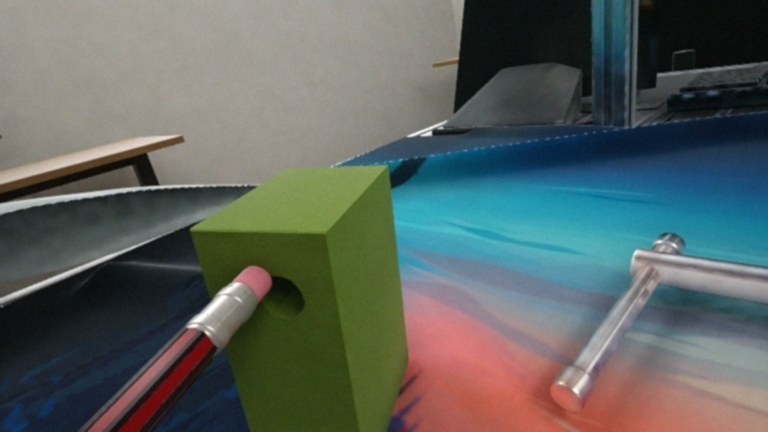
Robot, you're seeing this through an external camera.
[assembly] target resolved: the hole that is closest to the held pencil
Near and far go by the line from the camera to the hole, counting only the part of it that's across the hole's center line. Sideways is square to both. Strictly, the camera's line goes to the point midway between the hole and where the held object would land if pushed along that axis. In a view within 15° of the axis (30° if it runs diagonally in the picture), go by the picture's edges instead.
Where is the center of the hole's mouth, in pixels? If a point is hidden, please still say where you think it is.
[281, 298]

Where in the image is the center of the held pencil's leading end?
[259, 277]

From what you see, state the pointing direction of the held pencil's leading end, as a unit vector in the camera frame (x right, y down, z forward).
[0.26, -0.43, 0.86]

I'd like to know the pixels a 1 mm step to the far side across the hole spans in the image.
3.2

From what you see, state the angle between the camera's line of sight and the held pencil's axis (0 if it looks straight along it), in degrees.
46°

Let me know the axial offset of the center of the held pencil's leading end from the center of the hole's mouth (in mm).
0.9 mm

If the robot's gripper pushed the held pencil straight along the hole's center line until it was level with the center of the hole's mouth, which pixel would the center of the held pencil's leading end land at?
[261, 275]

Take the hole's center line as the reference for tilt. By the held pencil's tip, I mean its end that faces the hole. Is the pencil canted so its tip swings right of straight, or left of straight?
Left

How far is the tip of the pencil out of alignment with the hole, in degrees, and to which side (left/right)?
2 degrees, left

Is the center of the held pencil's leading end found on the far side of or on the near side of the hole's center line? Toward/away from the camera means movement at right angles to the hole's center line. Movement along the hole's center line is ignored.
Near side

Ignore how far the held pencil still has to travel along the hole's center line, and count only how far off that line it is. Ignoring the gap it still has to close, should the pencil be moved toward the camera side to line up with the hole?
No

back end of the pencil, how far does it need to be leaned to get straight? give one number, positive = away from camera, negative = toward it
-2°
